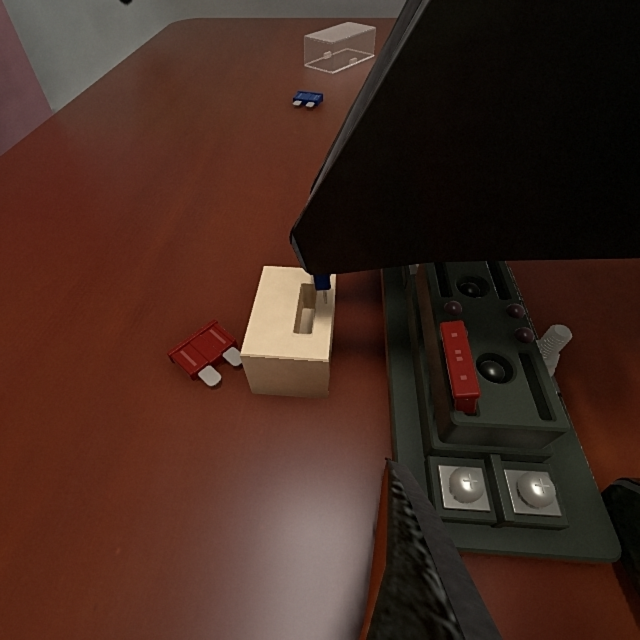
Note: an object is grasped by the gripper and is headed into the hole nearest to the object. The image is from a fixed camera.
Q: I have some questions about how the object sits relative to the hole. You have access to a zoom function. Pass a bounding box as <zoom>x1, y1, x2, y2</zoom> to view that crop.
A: <zoom>270, 240, 380, 350</zoom>
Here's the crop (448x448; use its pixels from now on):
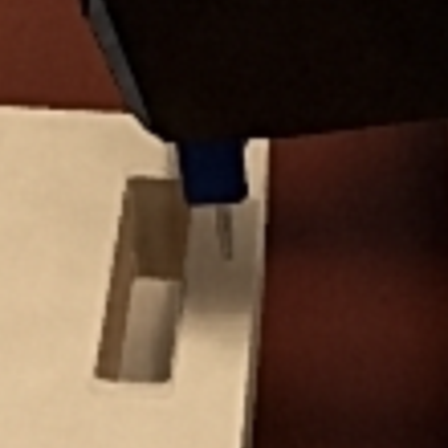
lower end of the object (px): [227, 203]
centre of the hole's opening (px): [147, 273]
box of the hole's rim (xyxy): [93, 175, 194, 384]
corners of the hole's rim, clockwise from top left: [126, 175], [194, 179], [169, 384], [93, 379]
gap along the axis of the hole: 2.2 mm
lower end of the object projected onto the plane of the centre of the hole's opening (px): [227, 224]

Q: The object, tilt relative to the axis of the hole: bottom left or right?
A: right

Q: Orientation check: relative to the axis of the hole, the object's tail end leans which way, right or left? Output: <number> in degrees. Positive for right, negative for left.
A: -6

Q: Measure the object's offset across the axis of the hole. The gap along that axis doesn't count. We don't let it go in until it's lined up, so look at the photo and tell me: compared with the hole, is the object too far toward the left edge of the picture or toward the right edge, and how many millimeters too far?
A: Toward the right edge, 5.9 mm

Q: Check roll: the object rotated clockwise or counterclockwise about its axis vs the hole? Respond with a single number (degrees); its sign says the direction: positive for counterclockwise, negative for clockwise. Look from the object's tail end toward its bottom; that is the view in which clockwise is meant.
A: +5

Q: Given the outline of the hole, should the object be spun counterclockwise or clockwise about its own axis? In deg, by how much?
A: 5 deg clockwise

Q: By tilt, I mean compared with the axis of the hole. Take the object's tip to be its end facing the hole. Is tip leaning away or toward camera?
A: toward

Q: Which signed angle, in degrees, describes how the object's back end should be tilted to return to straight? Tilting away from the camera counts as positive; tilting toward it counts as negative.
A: -7°

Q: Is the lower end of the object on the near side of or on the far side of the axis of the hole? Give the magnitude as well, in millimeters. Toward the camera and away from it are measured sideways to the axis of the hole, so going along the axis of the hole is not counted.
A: 4.6 mm to the far side

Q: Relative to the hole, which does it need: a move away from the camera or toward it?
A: toward
